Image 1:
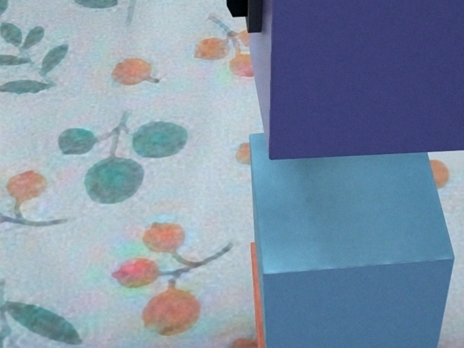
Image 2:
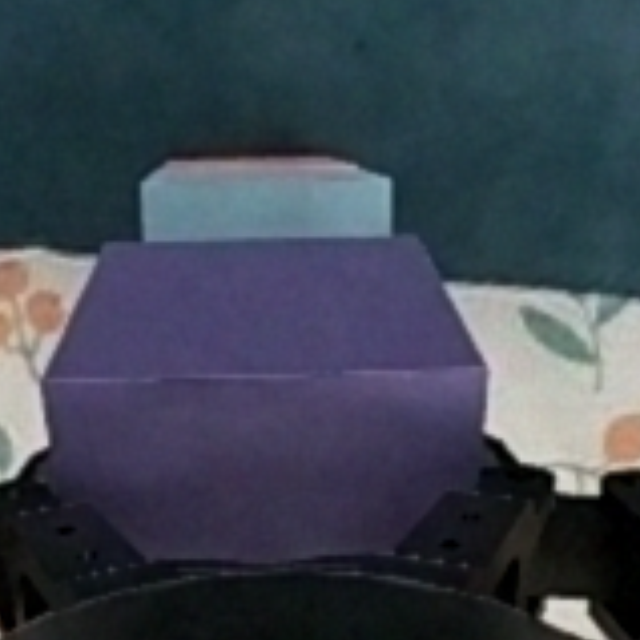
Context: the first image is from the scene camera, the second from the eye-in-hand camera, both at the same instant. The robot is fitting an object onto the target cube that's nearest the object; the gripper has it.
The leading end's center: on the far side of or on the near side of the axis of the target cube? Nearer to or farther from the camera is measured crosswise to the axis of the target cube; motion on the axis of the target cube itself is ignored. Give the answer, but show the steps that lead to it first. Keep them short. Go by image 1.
Image 1: leading end at [356, 96], target cube at [345, 191]
Image 2: leading end at [265, 379], target cube at [269, 304]
Let g be the gap along the axis, d the offset away from image 1's camera, and s the offset to the right in image 1
s ≈ 2.3 mm
In image 1 it looks 34.4 mm out along the axis: 0.65 g + 0.76 d = 34.4
In image 2 it looks 16.4 mm out along the axis: 0.21 g + 0.86 d - 0.47 s = 16.4
Solving: g = 40.8 mm, d = 10.4 mm
Answer: far side
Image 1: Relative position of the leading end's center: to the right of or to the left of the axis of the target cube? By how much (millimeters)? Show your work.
Leading end at [356, 96], target cube at [345, 191]
Gap along the axis ≈ 40.8 mm
Pushed straight on, it lands at [352, 171]
Its miss has a component of 6.0 px right
Scale that way ≈ 2.6 px/mm
Offset = 6.0 / 2.6 = 2.3 mm
Answer: 2.3 mm right
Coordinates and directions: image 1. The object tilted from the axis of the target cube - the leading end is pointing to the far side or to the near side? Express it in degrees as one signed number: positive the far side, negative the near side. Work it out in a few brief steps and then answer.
Leading end at [356, 96]
30 mm back along its center line: [362, 23]
If it were straight, that would be at [359, 33]
The difference has a component of 10.9 px to the far side
At about 1.93 px/mm, that's 10.9 / 1.93 = 5.6 mm
Its back end leans asin(5.6 / 30) = 11° that way, so its leading end points to the near side
Answer: -11
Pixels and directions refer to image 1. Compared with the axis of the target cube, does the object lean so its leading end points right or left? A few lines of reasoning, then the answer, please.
Leading end at [356, 96]
30 mm back along its center line: [362, 23]
If it were straight, that would be at [359, 33]
The difference has a component of 2.4 px right
At about 2.96 px/mm, that's 2.4 / 2.96 = 0.8 mm
Its back end leans asin(0.8 / 30) = 2° that way, so its leading end points left
Answer: left
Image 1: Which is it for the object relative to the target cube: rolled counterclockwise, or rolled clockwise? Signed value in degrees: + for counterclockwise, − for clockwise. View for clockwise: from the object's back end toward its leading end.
1
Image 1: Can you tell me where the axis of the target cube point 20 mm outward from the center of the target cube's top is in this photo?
[347, 156]
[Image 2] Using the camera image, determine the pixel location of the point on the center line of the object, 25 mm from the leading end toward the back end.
[266, 430]
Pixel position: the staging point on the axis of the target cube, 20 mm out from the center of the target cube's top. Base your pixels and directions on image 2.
[275, 319]
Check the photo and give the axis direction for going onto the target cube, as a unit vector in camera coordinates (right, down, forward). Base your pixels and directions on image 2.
[-0.06, -0.21, 0.98]
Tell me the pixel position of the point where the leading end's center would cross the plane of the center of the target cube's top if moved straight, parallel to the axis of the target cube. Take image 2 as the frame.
[255, 339]
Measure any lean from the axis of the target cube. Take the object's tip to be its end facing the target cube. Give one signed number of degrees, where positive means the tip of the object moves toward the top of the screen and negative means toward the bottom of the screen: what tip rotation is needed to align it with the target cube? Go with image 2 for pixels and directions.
-10
